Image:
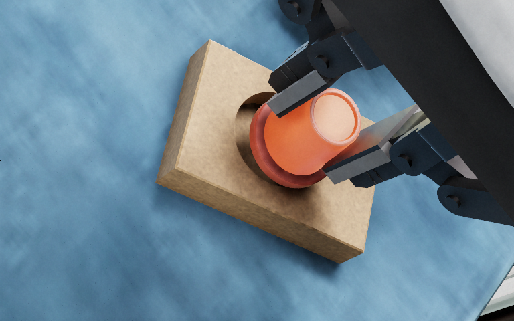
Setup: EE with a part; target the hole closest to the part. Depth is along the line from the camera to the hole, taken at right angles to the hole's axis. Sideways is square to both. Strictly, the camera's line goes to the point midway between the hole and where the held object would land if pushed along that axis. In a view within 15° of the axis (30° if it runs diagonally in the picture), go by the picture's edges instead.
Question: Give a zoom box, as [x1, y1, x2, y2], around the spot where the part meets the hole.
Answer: [160, 50, 360, 250]
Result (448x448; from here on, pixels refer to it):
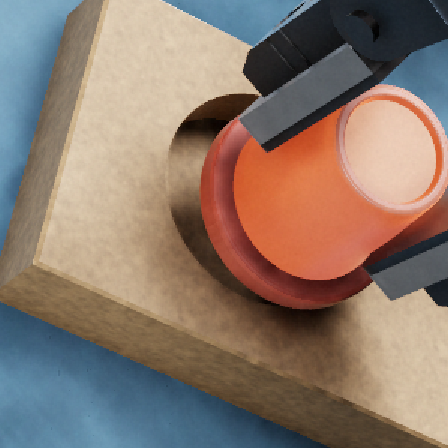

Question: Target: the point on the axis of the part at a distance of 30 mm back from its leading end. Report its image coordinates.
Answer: (391, 150)

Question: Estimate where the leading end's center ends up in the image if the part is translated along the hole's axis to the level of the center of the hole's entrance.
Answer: (280, 215)

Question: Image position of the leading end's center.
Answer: (292, 207)

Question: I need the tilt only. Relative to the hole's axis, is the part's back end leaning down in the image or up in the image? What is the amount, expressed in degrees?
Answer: down, 2.2 degrees

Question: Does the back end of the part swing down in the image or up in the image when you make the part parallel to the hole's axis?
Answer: up

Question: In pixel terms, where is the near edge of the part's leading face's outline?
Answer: (217, 258)

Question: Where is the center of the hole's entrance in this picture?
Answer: (265, 198)

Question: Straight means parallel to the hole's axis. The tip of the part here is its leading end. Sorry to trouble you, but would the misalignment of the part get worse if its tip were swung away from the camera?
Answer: Yes

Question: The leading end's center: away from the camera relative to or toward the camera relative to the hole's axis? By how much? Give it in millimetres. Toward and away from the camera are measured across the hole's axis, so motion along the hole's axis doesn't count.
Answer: away, 0.7 mm

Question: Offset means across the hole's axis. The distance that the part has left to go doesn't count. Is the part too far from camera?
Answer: Yes

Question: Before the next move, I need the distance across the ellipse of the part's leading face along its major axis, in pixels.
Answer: 212 px

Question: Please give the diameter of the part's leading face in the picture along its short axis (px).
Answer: 175 px

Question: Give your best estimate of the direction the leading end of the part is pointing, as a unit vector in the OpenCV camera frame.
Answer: [-0.46, 0.26, 0.85]
